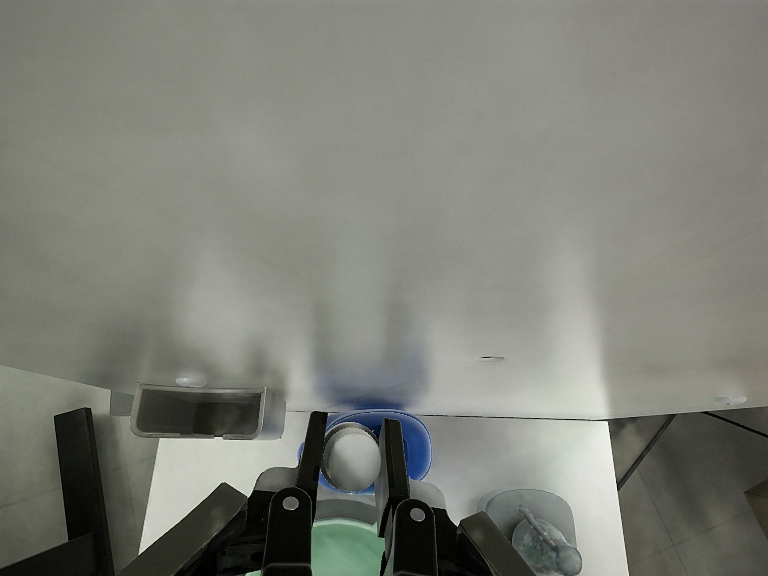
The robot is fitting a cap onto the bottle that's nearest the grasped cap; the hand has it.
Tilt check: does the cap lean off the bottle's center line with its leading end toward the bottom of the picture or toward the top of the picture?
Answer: up
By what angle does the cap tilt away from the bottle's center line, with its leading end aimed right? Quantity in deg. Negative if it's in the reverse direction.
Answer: -4
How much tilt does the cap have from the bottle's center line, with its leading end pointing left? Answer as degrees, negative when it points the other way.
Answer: +4
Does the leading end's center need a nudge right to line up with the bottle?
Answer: yes
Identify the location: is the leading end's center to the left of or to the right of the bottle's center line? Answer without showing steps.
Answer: left
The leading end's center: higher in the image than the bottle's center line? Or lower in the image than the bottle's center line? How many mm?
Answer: 0.5 mm lower
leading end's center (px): (348, 454)
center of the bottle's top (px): (384, 453)
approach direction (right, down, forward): [-0.10, 0.33, 0.94]
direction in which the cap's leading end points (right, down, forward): [-0.16, 0.27, 0.95]
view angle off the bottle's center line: 6°
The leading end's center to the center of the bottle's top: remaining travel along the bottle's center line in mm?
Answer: Hard to tell from nearly end-on: about 0 to 6 mm. A look from the side would help.
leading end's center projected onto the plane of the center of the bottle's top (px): (348, 454)
